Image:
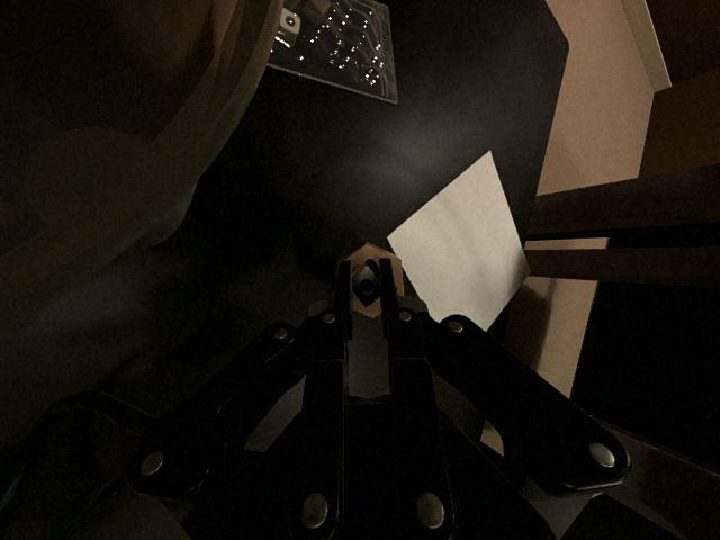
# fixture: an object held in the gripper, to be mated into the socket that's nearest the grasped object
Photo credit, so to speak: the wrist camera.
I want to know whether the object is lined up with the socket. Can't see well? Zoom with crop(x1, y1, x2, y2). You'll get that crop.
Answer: crop(310, 180, 430, 300)
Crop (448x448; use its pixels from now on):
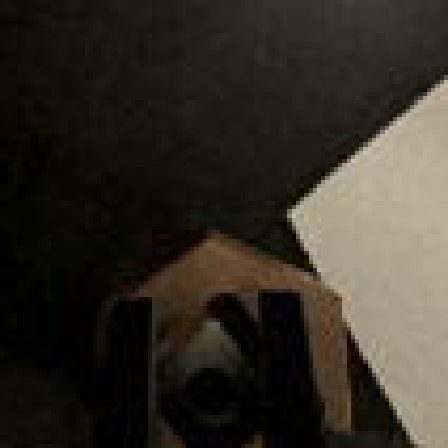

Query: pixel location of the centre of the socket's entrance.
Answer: [222, 380]

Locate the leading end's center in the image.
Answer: [209, 386]

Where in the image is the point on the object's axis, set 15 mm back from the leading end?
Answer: [209, 396]

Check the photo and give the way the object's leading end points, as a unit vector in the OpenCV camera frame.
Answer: [0.03, -0.04, 1.00]

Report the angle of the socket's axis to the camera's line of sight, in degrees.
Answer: 11.8°

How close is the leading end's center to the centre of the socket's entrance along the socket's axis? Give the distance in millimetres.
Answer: Unclear when looking along the axis: roughly 0 to 8 mm. A look from the side would help.

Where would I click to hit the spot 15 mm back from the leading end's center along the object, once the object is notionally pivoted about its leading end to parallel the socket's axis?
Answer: [209, 408]

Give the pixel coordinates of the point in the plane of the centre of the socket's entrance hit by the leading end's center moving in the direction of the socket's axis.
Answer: [209, 382]

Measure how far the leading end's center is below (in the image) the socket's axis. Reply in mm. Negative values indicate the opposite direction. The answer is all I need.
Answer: 0

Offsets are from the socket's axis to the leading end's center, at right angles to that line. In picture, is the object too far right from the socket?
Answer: No

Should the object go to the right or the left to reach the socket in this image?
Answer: The right

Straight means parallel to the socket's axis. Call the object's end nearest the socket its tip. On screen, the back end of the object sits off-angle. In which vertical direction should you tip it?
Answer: Down

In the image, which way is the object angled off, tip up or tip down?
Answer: Tip down
